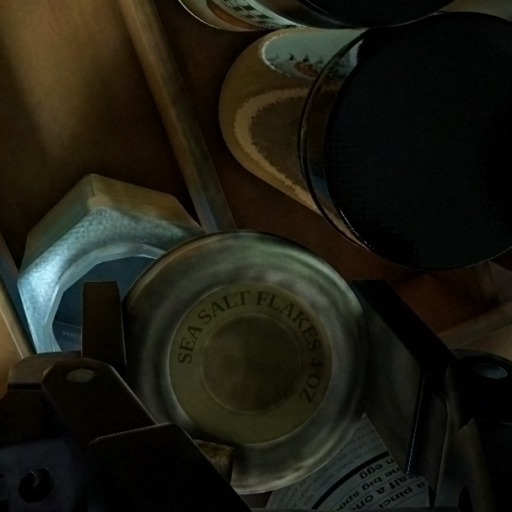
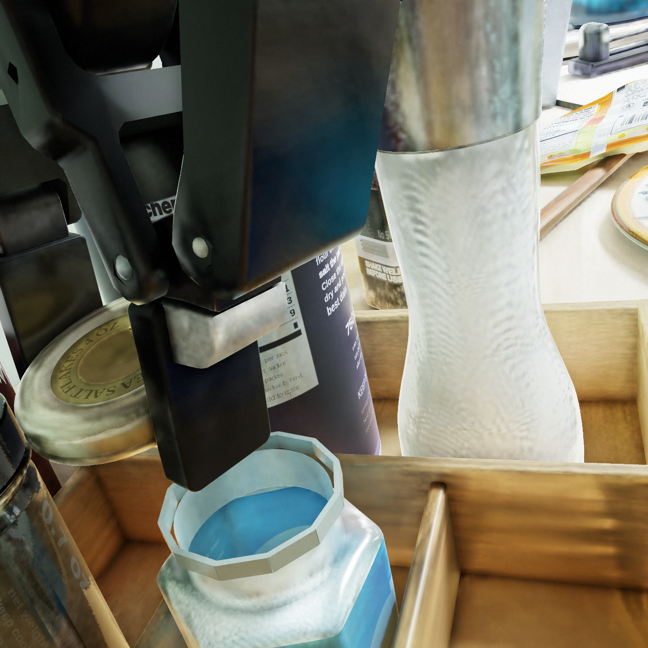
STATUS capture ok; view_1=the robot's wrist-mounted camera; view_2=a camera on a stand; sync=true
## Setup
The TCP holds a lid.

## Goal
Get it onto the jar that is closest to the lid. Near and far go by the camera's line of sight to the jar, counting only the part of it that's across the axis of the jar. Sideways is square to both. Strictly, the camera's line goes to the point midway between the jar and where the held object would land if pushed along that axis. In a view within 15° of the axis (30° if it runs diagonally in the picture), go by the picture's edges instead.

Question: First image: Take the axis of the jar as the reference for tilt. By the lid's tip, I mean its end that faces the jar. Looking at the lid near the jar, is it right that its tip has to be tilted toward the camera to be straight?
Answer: Yes
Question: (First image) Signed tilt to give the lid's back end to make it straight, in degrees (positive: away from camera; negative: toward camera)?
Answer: +8.8°
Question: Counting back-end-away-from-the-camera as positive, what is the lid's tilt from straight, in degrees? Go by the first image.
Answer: -8.8 degrees
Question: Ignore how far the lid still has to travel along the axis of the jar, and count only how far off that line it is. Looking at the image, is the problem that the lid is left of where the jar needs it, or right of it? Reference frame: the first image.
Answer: It's right of it.
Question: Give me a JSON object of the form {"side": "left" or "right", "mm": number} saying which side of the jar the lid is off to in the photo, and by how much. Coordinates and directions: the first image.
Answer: {"side": "right", "mm": 18}
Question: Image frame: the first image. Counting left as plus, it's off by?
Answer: -18 mm
